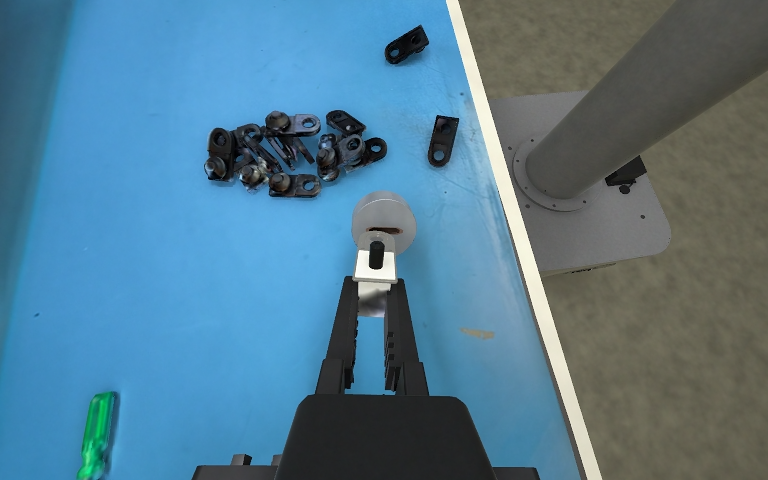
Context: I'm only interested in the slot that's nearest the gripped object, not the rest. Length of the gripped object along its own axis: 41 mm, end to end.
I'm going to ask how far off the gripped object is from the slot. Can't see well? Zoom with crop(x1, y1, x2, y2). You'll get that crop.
crop(290, 140, 440, 290)
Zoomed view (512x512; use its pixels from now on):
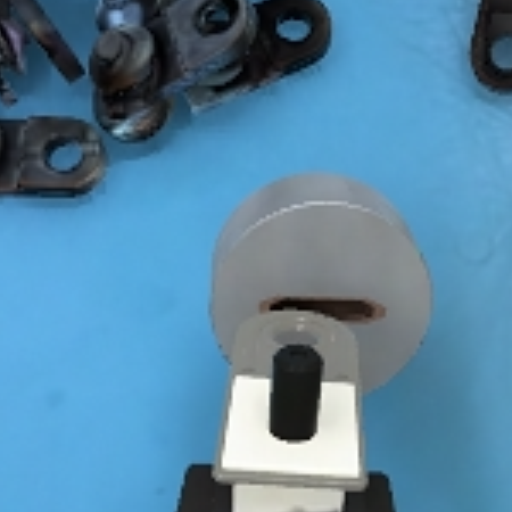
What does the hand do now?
Swing the gripped object's back end 5.3° right, pivoting on its leading end. Move the gripped object 0.4 cm right and 1.2 cm away from the camera. Then push it straight in.
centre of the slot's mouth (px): [322, 309]
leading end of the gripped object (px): [297, 312]
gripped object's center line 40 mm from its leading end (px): [289, 479]
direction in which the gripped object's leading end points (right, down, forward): [0.00, -0.49, 0.87]
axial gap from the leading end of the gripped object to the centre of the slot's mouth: 2.3 cm
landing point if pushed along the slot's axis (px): [288, 254]
